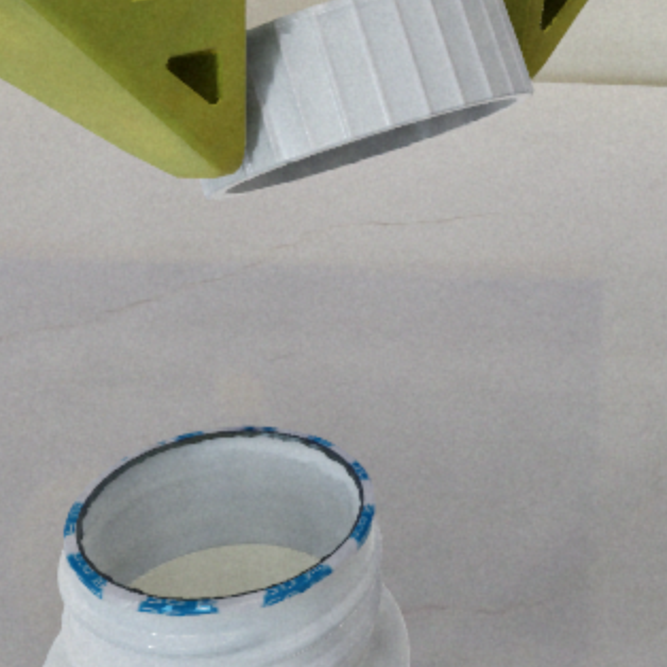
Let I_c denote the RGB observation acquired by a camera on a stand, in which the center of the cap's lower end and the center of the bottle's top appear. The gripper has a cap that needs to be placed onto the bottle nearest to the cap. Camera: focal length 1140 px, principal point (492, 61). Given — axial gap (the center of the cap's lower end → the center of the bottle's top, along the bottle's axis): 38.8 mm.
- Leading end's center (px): (373, 147)
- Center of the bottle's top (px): (224, 504)
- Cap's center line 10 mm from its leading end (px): (349, 70)
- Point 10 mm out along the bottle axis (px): (221, 427)
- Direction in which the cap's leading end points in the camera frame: [0.31, 0.94, -0.11]
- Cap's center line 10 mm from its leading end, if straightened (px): (373, 68)
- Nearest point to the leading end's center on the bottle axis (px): (211, 189)
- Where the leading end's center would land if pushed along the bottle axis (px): (375, 430)
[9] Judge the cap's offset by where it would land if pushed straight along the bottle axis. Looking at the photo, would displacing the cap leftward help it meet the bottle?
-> Yes
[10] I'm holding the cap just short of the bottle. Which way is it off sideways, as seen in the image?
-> Right.
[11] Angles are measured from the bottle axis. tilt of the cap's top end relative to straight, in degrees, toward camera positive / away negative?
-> -23°
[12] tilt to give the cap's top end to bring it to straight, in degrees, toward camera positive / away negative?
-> +23°
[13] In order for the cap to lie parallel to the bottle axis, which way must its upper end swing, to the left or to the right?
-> Right
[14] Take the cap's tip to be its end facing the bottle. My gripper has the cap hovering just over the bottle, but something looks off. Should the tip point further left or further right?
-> Further left.
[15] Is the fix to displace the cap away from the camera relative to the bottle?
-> No
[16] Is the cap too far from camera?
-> Yes
